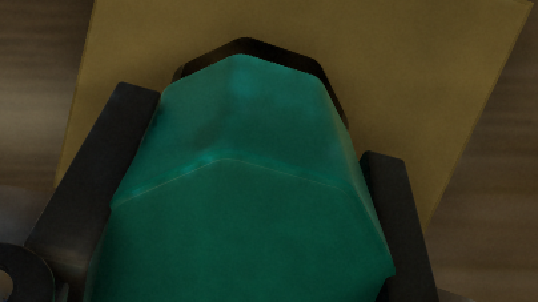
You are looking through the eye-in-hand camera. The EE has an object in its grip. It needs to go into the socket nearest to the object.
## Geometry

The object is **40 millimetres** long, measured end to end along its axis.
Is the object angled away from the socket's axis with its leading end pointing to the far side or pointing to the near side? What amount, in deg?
near side, 5°

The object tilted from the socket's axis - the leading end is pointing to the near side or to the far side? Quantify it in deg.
near side, 5°

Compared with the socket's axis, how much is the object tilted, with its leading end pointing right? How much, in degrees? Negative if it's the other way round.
-4
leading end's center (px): (248, 147)
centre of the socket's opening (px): (251, 130)
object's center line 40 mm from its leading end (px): (239, 290)
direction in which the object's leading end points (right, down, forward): [-0.01, -0.40, 0.92]
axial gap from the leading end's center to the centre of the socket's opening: 9.0 mm
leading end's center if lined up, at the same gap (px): (248, 145)
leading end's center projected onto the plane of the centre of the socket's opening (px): (252, 132)
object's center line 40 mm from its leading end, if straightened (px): (221, 262)
